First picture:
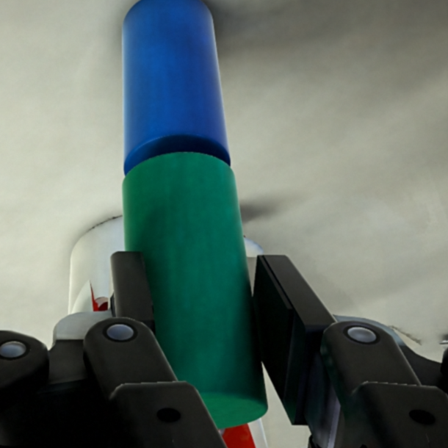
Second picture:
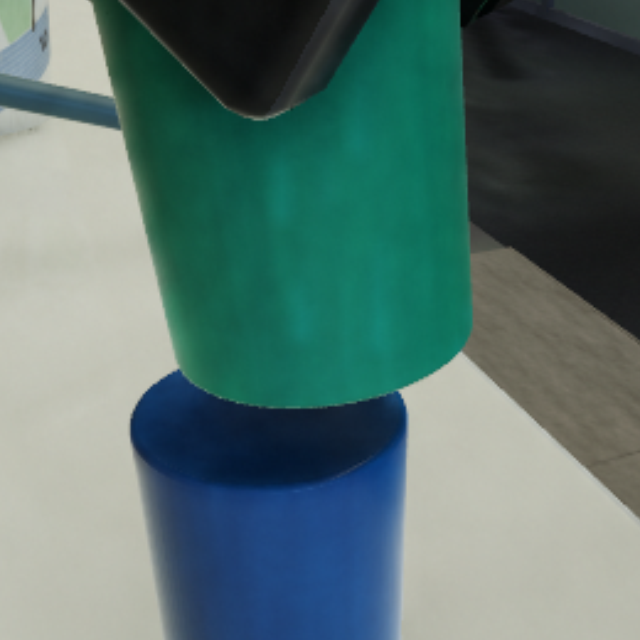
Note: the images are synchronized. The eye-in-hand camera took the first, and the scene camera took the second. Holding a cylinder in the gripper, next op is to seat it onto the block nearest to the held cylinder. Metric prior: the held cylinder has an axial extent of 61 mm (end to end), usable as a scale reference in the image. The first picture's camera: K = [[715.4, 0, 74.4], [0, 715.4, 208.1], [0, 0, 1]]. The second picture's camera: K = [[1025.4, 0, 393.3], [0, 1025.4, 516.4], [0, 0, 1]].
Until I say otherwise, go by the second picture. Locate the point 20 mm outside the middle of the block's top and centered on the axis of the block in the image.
(258, 228)

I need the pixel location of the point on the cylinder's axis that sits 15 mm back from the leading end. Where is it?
(304, 186)

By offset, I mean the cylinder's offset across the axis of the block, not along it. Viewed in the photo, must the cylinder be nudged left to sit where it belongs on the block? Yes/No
Yes

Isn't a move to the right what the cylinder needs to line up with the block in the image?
No

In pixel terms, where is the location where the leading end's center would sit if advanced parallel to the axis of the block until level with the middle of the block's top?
(326, 419)

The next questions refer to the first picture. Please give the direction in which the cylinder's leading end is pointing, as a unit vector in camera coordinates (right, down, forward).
[-0.01, -0.86, 0.51]

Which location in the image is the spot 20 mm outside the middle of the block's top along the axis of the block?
(180, 229)

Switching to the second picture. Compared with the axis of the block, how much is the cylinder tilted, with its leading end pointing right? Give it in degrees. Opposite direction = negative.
6

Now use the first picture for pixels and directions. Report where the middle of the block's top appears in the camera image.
(176, 170)

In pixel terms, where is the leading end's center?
(177, 183)

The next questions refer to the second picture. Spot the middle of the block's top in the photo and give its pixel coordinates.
(269, 409)

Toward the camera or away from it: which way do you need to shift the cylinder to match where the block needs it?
Away

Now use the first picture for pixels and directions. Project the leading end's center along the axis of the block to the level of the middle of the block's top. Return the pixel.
(175, 155)

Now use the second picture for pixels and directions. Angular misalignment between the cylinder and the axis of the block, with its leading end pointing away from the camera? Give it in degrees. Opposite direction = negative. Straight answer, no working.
-1

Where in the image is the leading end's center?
(324, 335)
